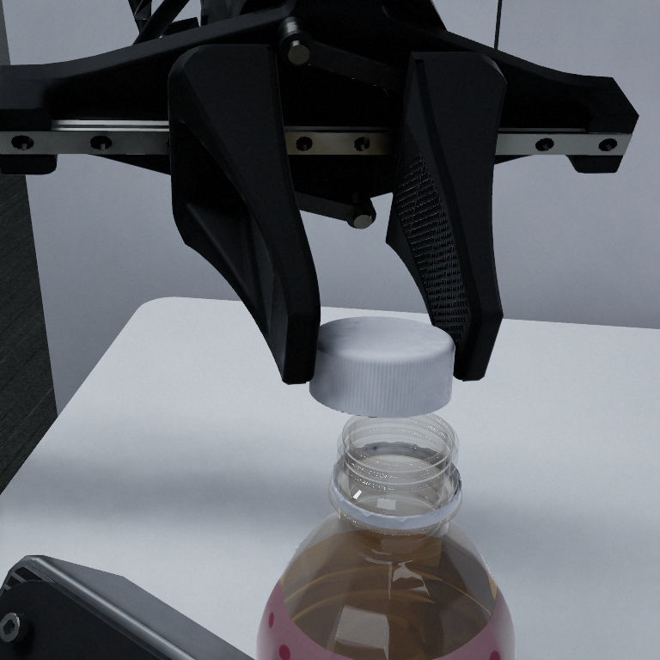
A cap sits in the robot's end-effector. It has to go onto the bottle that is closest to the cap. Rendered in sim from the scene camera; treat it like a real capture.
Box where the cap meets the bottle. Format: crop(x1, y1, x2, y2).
crop(280, 230, 570, 520)
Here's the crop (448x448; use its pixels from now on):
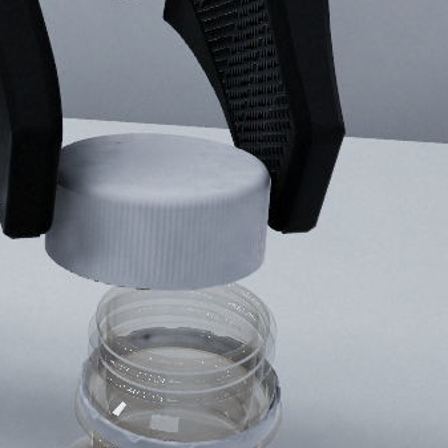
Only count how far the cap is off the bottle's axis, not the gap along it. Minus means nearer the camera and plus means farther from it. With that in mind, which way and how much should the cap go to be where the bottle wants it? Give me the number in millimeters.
+3.6 mm
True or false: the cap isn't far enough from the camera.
True
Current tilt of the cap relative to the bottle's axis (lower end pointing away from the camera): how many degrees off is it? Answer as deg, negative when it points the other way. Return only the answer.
-10
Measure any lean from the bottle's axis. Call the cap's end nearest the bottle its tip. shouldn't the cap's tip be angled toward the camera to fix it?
no
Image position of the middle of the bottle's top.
(184, 312)
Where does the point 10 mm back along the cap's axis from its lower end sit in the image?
(158, 180)
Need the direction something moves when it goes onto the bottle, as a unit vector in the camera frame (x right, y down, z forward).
[-0.02, 0.90, 0.44]
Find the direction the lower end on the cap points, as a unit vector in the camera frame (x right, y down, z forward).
[-0.04, 0.96, 0.29]
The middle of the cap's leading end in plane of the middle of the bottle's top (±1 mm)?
No
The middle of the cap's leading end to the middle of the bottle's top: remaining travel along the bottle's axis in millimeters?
12.2 mm
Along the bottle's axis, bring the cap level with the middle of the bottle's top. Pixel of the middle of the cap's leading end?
(150, 324)
